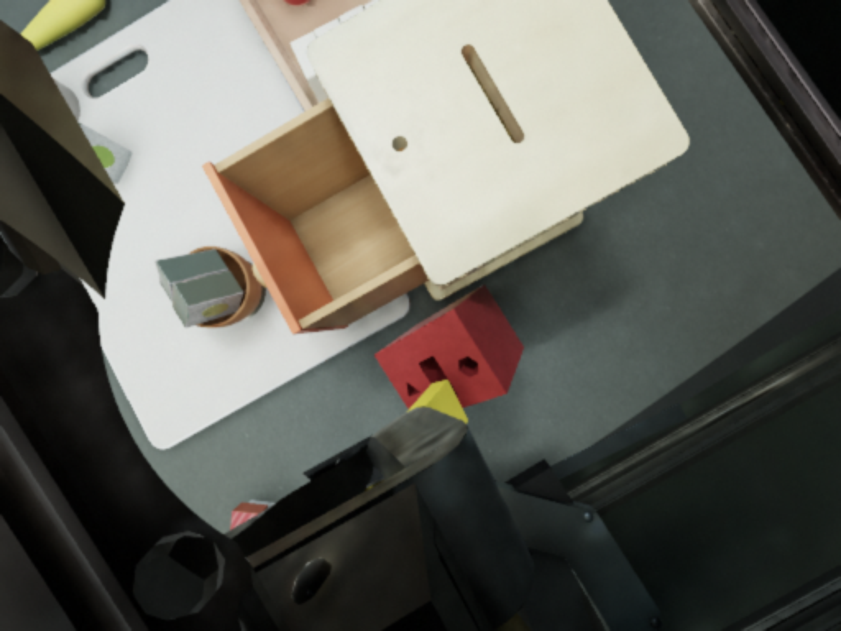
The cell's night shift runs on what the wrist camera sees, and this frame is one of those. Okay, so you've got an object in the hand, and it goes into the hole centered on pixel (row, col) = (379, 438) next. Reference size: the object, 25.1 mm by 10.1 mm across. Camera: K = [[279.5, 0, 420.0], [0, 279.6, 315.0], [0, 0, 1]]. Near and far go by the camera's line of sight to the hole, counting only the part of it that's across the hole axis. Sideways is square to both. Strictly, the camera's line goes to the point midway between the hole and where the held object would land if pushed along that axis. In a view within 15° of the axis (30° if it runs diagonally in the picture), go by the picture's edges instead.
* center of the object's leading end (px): (450, 400)
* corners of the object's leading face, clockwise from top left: (433, 381), (448, 378), (468, 420), (453, 422)
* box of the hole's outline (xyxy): [417, 355, 459, 402]
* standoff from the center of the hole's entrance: 11.8 mm
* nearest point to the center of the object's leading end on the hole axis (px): (429, 390)
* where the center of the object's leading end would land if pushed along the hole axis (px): (458, 388)
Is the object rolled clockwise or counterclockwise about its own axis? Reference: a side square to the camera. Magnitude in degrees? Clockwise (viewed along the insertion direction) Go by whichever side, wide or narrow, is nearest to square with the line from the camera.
34 deg clockwise
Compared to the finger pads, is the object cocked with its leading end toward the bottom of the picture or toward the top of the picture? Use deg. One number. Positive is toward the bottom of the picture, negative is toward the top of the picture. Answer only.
0
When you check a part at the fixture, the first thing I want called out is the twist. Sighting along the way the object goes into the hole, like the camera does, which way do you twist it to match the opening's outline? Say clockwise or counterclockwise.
counterclockwise
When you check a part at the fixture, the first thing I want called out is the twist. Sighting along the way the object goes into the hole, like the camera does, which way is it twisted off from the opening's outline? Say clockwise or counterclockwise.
clockwise
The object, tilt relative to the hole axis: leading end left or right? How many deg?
1 deg right
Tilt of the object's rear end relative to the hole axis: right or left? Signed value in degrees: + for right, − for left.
-1
